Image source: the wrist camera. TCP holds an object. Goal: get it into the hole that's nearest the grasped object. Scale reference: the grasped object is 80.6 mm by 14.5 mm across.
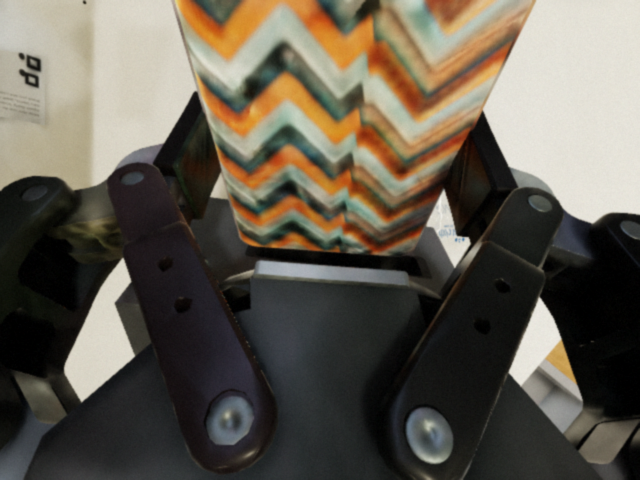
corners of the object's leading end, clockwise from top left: [252, 224], [401, 234], [405, 258], [246, 247]

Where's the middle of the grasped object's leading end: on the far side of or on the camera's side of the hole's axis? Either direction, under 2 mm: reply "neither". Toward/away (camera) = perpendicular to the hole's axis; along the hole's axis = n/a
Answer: neither
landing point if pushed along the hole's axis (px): [324, 251]
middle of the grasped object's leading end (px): [326, 241]

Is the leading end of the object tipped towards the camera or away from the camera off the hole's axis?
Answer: away

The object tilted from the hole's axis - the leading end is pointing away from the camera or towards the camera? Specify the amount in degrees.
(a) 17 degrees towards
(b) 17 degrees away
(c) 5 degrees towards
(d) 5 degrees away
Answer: b
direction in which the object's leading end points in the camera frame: [-0.04, 0.61, 0.79]
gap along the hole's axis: 6.8 mm
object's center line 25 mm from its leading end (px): [329, 204]

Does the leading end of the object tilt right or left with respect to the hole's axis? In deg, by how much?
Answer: right, 3 degrees
